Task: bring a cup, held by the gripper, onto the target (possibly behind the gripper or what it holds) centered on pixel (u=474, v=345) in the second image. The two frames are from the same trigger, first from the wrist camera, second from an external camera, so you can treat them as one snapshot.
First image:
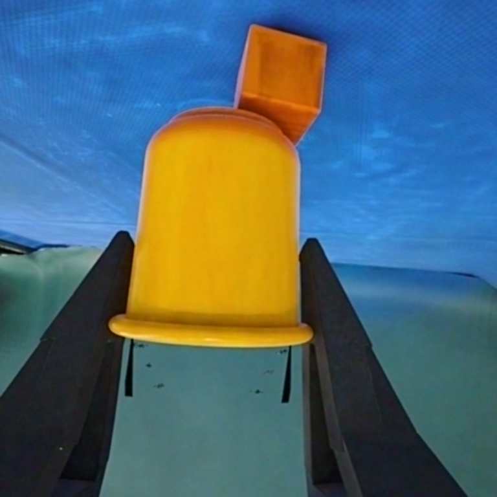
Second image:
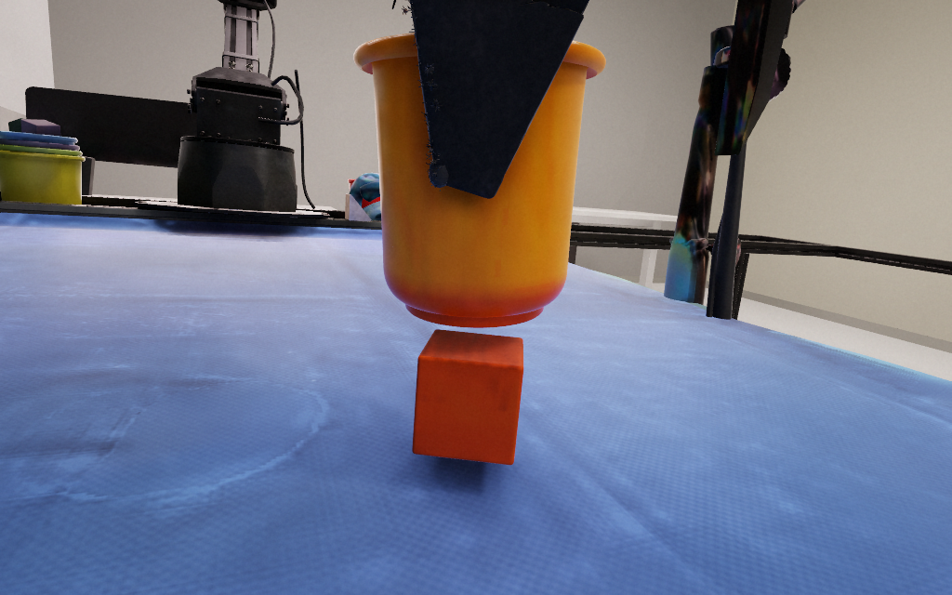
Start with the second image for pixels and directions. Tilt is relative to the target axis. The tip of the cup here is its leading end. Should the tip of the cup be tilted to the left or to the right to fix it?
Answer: The tip should be tilted to the left.
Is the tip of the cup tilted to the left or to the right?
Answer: The tip is tilted to the right.
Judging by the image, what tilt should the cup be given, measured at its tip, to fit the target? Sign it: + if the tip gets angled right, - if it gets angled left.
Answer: -3°
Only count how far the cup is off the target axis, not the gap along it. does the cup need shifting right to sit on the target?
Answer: yes
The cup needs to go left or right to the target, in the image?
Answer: Right
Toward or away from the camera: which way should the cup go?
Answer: Toward the camera
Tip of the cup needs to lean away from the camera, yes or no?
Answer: No
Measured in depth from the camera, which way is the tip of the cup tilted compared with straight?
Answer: Away from the camera
